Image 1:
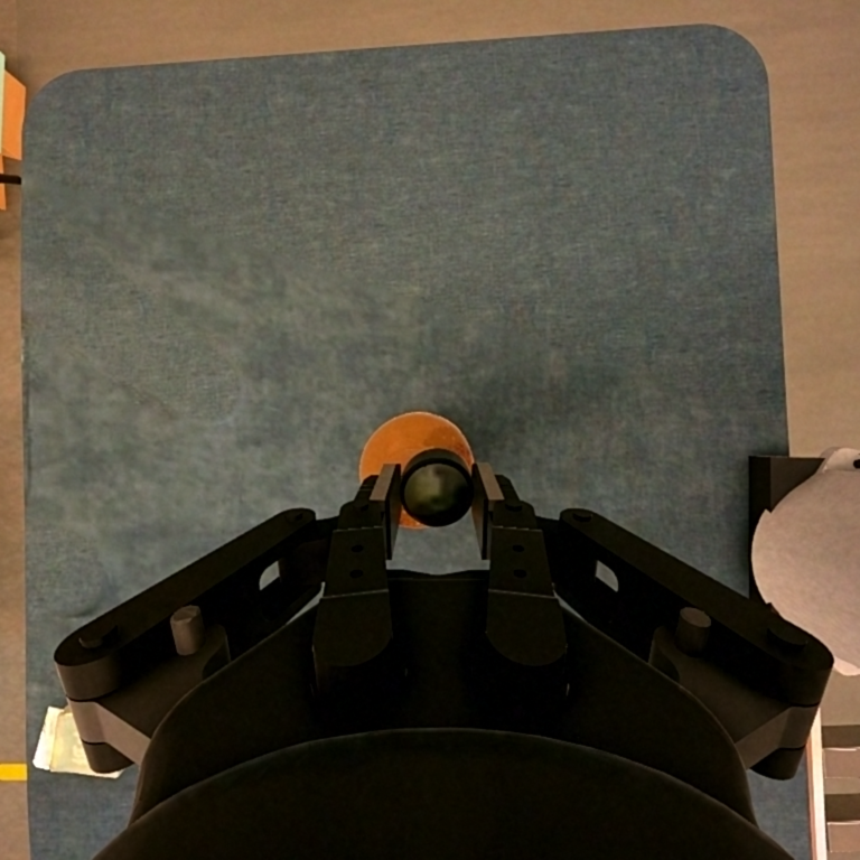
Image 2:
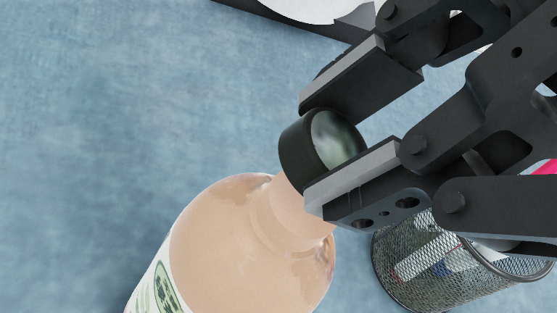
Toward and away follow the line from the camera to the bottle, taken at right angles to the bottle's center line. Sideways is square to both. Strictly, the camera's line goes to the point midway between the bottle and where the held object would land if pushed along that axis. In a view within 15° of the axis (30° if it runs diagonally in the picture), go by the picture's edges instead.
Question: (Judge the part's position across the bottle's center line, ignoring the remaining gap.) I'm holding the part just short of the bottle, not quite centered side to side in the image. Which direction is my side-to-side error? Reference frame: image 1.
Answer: Rightward.
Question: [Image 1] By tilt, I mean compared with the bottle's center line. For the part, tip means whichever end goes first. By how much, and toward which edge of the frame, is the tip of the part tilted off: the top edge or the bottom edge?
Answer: 16° toward the top edge
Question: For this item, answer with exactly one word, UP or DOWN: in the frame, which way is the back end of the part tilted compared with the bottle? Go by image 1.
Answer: DOWN
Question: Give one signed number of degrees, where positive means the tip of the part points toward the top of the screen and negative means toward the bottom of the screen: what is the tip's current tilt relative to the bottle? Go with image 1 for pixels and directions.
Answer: 16
